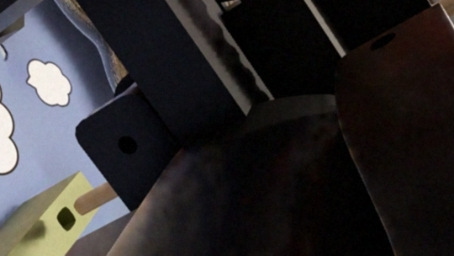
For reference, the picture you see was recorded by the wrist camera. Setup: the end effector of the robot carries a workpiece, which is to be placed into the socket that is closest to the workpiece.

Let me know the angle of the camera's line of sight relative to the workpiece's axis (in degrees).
45°

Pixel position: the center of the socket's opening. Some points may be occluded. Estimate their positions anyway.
(66, 218)

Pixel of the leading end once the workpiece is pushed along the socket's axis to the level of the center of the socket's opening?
(46, 224)

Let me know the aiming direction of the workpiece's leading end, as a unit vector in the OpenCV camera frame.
[-0.81, 0.49, 0.31]

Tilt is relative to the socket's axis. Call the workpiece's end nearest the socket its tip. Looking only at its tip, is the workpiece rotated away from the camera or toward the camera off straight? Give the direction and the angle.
Away from the camera, 5°

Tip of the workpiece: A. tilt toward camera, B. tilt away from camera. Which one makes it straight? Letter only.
A

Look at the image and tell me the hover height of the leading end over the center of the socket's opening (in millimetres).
17.3 mm

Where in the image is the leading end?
(80, 206)

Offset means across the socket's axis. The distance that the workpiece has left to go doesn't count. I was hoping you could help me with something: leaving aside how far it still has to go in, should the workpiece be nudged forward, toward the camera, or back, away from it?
back

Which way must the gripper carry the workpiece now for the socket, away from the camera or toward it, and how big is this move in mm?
Away from the camera, 10.6 mm.

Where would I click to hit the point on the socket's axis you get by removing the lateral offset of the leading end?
(98, 201)

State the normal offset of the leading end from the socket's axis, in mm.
10.7 mm
